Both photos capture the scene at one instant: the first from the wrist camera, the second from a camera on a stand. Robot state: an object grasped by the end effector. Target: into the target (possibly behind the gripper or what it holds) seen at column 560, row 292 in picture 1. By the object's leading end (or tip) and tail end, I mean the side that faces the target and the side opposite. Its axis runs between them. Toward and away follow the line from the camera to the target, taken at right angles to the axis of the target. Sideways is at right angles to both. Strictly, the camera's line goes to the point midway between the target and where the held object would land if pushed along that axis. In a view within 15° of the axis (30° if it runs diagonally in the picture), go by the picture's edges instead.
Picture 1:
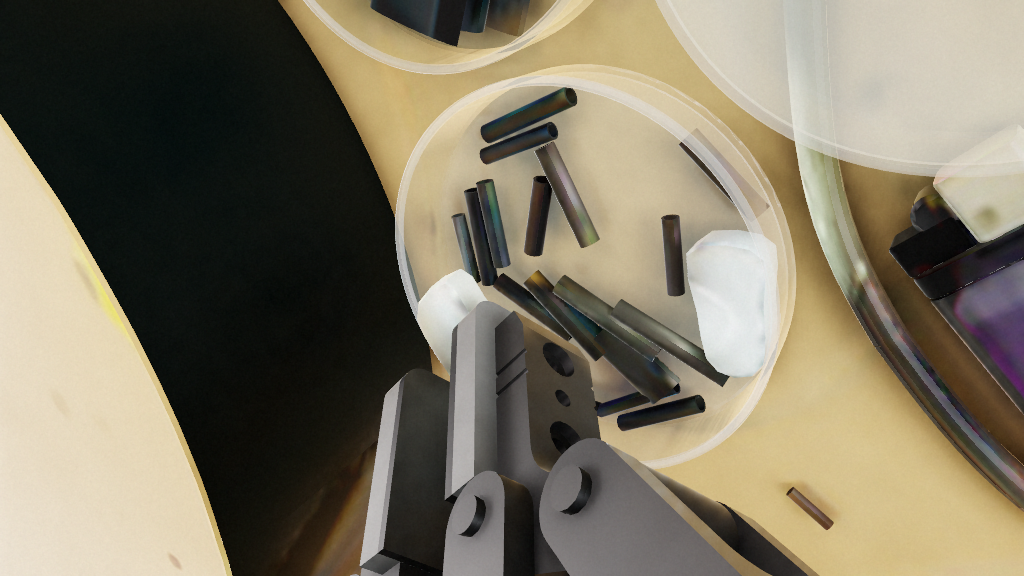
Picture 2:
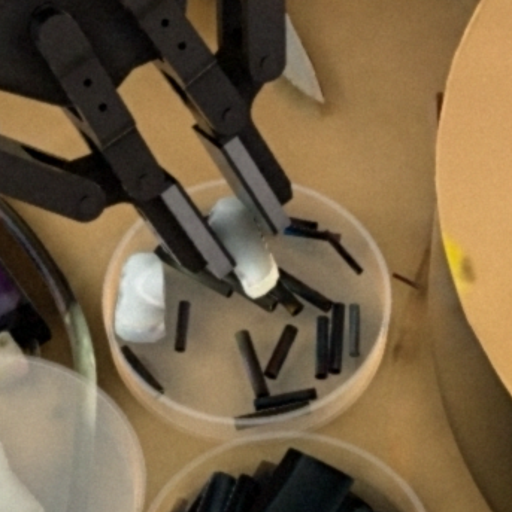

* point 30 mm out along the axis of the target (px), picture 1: [482, 360]
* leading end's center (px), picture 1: [494, 351]
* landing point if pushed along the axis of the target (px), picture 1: [559, 294]
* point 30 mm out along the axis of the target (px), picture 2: [244, 245]
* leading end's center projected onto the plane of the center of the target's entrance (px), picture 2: [247, 295]
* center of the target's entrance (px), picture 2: [246, 296]
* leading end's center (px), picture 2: [246, 251]
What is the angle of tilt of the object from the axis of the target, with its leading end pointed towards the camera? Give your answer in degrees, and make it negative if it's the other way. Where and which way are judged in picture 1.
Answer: -11
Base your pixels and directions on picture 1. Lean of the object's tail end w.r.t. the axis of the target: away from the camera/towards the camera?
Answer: towards
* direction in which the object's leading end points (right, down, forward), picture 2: [0.20, 0.44, 0.87]
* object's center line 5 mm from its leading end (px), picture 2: [242, 244]
